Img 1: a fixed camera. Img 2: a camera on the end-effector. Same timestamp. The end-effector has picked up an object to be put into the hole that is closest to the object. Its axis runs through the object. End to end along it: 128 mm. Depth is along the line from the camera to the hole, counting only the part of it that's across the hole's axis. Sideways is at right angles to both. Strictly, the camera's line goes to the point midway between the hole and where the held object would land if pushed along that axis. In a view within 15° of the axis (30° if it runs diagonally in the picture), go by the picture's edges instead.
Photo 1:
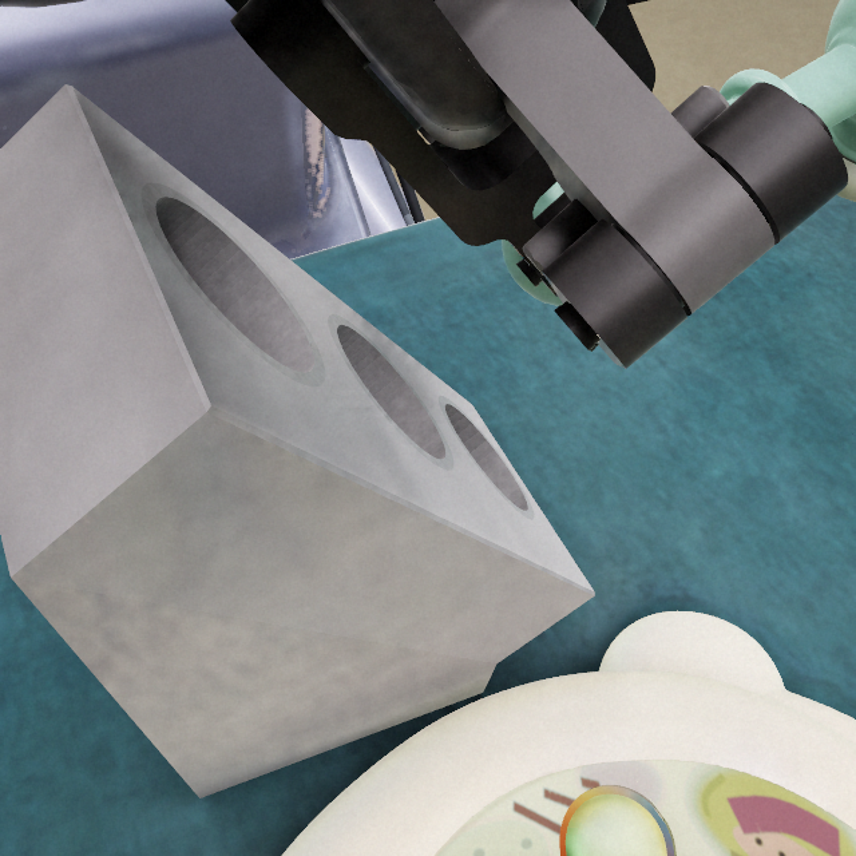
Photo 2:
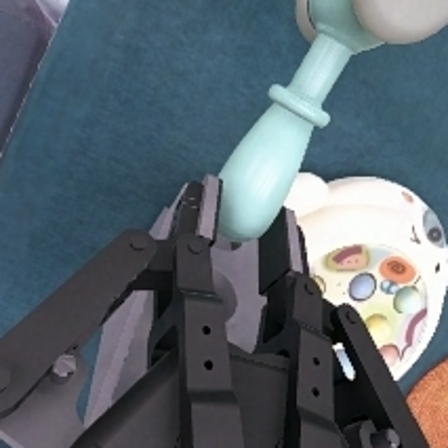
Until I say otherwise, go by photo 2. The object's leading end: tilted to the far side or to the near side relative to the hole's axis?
near side

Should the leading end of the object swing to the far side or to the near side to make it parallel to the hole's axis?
far side

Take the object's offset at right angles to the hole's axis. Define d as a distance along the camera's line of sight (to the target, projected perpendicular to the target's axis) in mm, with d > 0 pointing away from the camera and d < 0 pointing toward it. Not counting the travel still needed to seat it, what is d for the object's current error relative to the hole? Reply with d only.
3

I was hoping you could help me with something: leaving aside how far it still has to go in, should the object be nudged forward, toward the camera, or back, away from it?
forward
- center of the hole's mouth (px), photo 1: (392, 391)
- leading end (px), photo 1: (511, 271)
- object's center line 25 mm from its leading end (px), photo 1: (609, 217)
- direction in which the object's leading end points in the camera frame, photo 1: [-0.86, 0.49, -0.11]
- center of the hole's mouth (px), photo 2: (208, 293)
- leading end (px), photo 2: (224, 236)
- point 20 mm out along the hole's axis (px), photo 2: (226, 273)
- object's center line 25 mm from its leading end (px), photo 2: (250, 192)
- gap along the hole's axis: 34 mm
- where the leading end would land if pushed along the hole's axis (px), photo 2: (193, 273)
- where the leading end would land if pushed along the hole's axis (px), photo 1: (390, 369)

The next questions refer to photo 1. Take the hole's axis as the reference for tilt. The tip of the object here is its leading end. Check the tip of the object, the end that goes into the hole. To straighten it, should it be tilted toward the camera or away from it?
Away from it

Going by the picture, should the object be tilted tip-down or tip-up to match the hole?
tip-down

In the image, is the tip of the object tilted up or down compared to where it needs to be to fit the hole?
up
